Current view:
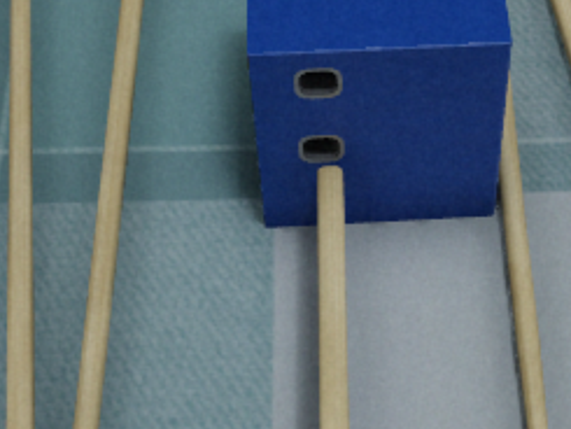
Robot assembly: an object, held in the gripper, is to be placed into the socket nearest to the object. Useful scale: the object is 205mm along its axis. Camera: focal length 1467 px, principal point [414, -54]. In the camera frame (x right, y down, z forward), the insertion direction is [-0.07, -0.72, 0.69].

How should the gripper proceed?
Tilt the object's rear end 7° to the far side, pivoting on its leading end. Move the object 1.5 mm left and 5.1 mm to the near side. Then guide it straight in.
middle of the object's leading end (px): [330, 173]
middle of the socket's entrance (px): [321, 148]
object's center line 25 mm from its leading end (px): [331, 275]
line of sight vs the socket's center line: 54°
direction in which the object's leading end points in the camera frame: [-0.06, -0.64, 0.77]
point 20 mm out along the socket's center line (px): [324, 235]
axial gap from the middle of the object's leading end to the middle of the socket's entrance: 2.4 mm
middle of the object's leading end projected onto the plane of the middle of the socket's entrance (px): [329, 163]
